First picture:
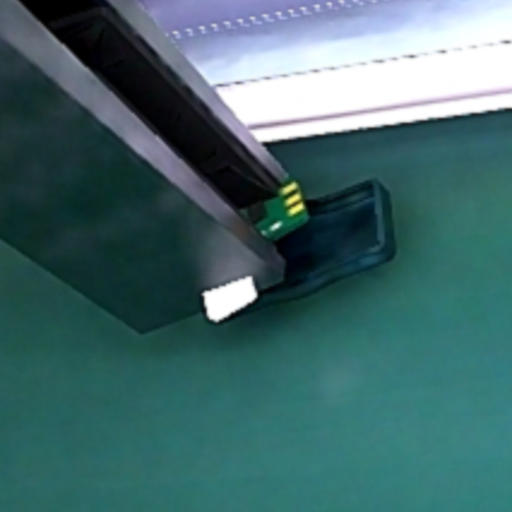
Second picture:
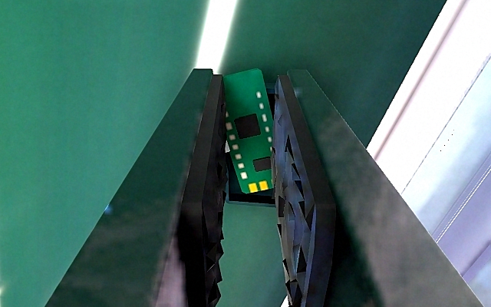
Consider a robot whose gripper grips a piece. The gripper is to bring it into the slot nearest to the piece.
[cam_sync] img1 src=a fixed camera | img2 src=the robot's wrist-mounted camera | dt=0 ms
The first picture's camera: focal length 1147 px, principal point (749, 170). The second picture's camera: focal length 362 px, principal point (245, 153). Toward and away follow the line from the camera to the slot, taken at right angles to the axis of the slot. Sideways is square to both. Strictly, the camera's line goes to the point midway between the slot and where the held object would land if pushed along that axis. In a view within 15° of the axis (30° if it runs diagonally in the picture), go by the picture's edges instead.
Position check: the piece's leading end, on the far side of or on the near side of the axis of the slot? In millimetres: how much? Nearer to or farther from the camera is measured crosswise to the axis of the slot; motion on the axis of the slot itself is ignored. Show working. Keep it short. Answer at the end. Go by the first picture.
The first picture: leading end at (225, 244), slot at (291, 244)
The second picture: leading end at (250, 135), slot at (254, 152)
Let g be the gap along the axis, d the offset away from the first picture's camera, and s the offset downward in the first picture
s ≈ 6.6 mm
In the first picture it looks 7.7 mm out along the axis: 0.7 g + 0.71 d - 0.02 s = 7.7
In the second picture it looks -3.5 mm out along the axis: 0.5 g - 0.61 d - 0.61 s = -3.5
Solving: g = 6.6 mm, d = 4.5 mm
=> 4.5 mm to the far side

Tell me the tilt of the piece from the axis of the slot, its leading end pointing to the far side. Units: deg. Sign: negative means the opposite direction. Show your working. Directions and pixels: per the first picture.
Leading end at (225, 244)
10 mm back along its center line: (187, 208)
If it were straight, that would be at (186, 214)
The difference has a component of 4.5 px to the far side
At about 4.42 px/mm, that's 4.5 / 4.42 = 1.0 mm
Its tail end leans asin(1.0 / 10) = 6° that way, so its leading end points to the near side
=> -6

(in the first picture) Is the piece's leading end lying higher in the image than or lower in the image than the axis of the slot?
Lower
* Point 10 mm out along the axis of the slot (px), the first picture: (257, 216)
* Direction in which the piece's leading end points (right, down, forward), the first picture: [0.25, 0.62, 0.75]
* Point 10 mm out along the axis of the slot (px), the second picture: (249, 174)
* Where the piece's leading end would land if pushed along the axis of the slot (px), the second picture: (253, 122)
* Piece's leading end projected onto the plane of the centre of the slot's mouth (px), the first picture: (248, 262)
